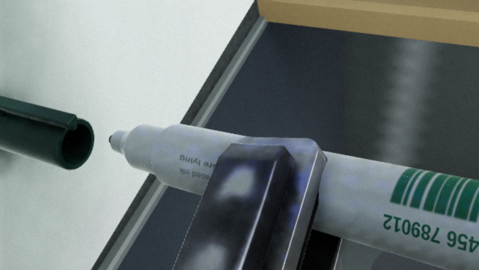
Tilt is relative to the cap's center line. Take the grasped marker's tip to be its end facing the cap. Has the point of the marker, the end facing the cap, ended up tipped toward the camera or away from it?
Away from it

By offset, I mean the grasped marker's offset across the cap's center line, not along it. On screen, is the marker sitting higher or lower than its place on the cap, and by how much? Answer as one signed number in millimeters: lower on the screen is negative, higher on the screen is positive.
+4.6 mm
